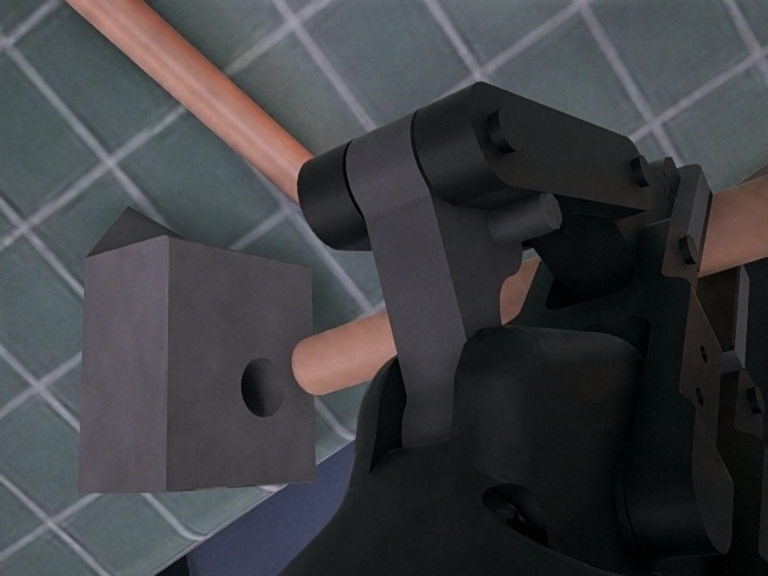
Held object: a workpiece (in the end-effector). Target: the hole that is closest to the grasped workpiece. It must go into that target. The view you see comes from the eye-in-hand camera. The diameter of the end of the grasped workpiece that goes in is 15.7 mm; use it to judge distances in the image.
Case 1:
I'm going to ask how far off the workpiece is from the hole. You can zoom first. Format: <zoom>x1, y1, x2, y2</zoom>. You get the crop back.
<zoom>190, 290, 370, 470</zoom>
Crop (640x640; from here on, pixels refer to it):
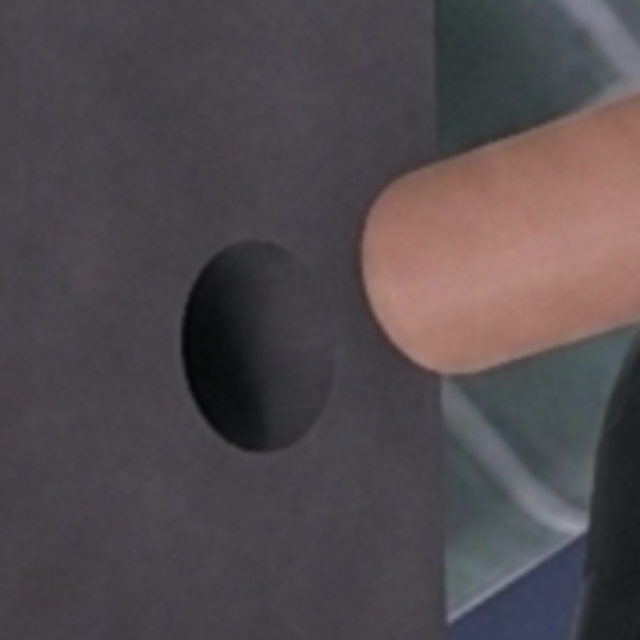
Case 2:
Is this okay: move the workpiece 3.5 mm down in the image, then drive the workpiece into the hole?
Not yet. Tilt the workpiece's rear end 9 degrees down in the image and 7 degrees toward the camera, pivoting on its leading end. Then make that move, and guide it straight in.
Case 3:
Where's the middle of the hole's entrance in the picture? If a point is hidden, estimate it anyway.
[260, 346]
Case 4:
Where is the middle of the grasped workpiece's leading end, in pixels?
[409, 283]
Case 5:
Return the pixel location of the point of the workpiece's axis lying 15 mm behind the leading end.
[567, 230]
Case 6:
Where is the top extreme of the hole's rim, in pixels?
[249, 240]
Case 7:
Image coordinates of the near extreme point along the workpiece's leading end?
[351, 287]
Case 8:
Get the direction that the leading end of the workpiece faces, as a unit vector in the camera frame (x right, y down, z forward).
[-0.82, 0.31, 0.48]
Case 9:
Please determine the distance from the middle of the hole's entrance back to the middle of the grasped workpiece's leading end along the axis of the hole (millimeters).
17.1 mm
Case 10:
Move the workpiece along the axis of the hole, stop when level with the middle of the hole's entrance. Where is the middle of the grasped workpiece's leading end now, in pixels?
[251, 302]
